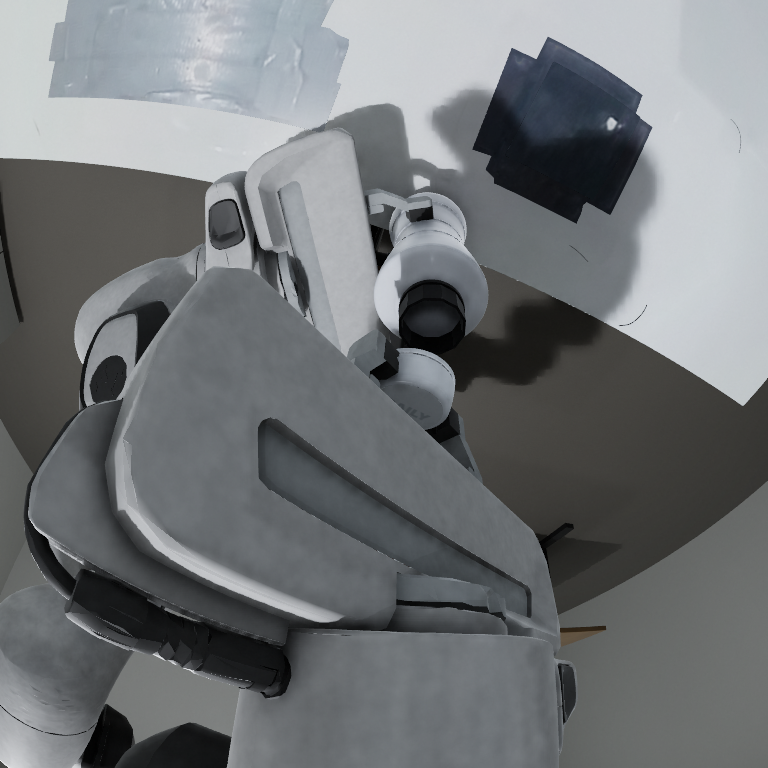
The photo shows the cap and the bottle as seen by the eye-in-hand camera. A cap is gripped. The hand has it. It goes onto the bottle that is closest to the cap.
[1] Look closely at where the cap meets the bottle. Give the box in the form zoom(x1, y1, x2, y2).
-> zoom(310, 250, 500, 440)
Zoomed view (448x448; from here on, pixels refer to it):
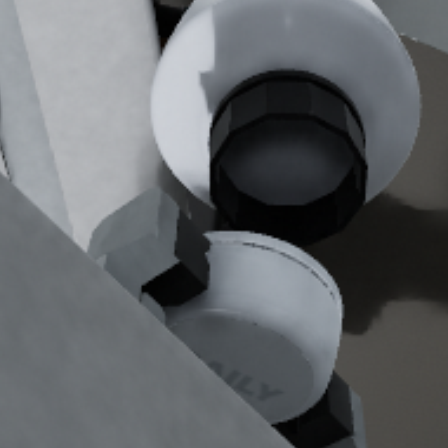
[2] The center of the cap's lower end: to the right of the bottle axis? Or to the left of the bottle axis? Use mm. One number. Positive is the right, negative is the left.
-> -9.0
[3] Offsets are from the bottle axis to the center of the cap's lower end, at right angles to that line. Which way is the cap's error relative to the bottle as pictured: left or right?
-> Left
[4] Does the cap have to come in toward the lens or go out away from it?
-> in
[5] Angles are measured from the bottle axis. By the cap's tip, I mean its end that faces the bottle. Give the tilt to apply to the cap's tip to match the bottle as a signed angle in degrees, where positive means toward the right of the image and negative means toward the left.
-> -7.8°
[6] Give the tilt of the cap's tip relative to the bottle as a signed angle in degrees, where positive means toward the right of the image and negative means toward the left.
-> +7.8°
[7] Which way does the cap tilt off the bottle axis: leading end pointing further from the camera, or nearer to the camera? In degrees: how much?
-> 7.9° nearer
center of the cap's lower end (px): [245, 301]
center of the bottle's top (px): [287, 183]
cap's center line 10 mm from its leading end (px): [237, 338]
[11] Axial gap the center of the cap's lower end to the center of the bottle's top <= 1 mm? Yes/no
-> no
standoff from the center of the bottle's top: 21.1 mm
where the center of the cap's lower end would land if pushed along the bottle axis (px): [246, 240]
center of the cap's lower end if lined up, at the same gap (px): [290, 241]
